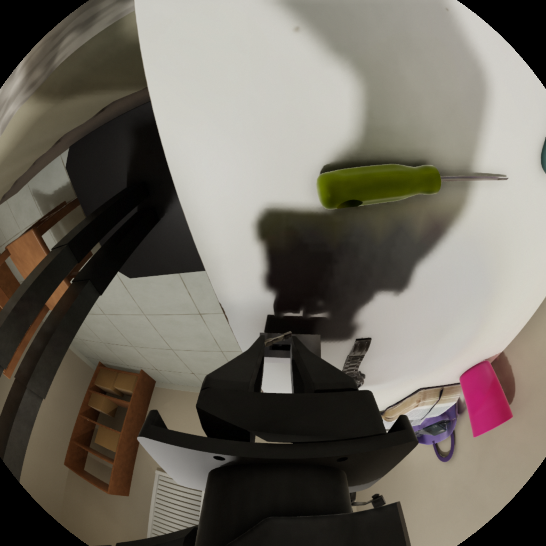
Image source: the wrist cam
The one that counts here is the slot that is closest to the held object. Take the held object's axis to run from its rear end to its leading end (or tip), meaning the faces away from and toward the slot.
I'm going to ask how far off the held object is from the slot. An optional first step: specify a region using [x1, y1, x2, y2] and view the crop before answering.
[240, 280, 340, 380]
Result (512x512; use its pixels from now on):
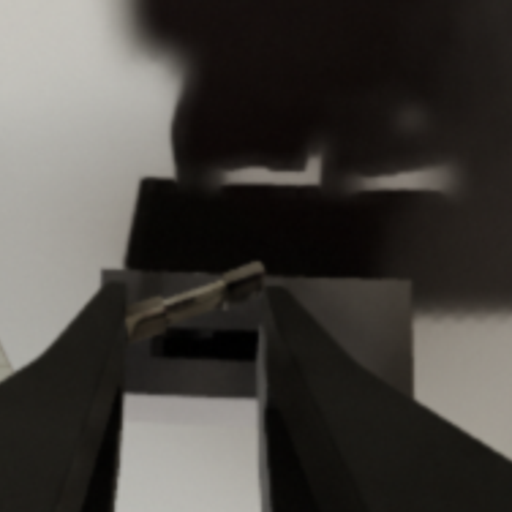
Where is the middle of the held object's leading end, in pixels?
(191, 316)
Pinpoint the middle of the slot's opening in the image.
(236, 345)
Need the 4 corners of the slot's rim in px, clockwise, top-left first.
(163, 328), (308, 333), (308, 360), (162, 355)
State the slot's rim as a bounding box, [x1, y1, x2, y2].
[162, 328, 308, 360]
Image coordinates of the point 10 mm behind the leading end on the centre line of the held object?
(194, 292)
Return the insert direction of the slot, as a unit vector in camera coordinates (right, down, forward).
[-0.03, 0.52, 0.86]
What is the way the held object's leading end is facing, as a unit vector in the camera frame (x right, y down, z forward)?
[-0.03, 0.61, 0.79]
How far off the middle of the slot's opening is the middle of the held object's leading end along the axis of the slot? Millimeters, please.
Hard to tell when looking along the axis: roughly 0 to 13 mm. A look from the side would help.
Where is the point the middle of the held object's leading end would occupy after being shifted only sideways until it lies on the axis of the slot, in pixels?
(238, 340)
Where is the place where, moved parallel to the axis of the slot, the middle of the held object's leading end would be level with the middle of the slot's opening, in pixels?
(189, 322)
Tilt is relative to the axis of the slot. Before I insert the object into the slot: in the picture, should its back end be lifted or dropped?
Dropped
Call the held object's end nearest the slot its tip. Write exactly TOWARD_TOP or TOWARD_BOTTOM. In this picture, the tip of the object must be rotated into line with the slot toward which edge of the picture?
TOWARD_TOP
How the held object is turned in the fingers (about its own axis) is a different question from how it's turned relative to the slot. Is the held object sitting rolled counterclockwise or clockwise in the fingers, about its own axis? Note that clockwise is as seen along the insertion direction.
counterclockwise
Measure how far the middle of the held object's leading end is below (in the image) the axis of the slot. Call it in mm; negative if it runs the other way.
-3.5
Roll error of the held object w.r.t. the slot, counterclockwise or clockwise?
counterclockwise
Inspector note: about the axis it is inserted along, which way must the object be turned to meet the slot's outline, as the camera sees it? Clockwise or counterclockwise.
clockwise
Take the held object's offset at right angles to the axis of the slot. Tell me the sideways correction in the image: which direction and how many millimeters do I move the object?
Right, 6.8 mm
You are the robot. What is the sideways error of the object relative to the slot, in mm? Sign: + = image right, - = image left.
-6.8 mm
